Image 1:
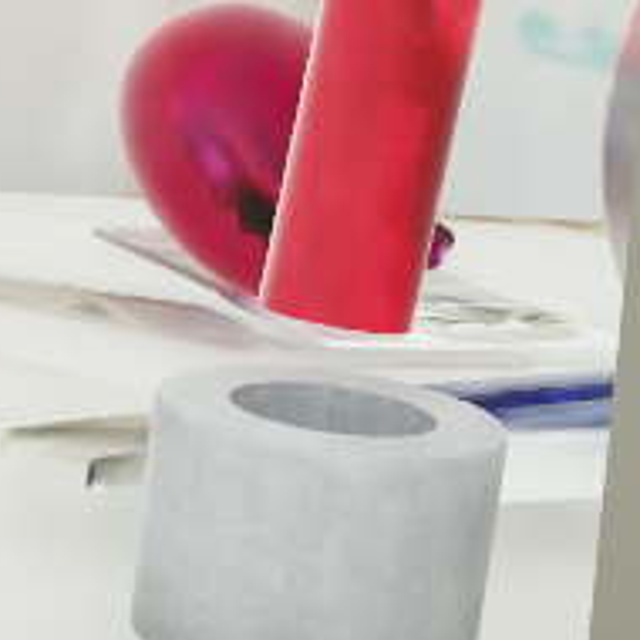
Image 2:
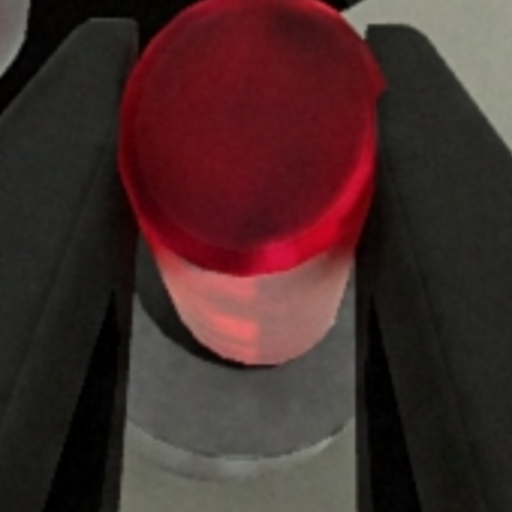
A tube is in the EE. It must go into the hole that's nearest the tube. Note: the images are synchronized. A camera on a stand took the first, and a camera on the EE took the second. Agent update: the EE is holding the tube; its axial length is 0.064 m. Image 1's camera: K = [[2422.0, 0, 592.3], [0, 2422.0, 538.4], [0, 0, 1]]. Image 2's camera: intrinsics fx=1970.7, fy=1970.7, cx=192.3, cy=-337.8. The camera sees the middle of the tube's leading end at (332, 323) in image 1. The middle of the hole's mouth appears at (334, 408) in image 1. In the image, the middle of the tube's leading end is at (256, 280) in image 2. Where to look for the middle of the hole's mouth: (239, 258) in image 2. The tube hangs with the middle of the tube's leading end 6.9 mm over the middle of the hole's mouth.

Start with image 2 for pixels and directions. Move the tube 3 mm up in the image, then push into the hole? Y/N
No. Tilt the tube's top 8° right and 3° up in the image, pivoting on its bottom. Then make that move, and slide it straight in.
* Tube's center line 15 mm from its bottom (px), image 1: (377, 155)
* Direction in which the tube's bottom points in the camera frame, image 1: [-0.27, 0.94, 0.19]
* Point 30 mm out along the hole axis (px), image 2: (274, 175)
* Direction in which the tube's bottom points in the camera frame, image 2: [0.07, 0.41, 0.91]
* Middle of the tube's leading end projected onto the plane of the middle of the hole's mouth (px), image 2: (248, 296)
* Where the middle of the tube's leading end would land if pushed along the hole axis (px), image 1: (323, 399)
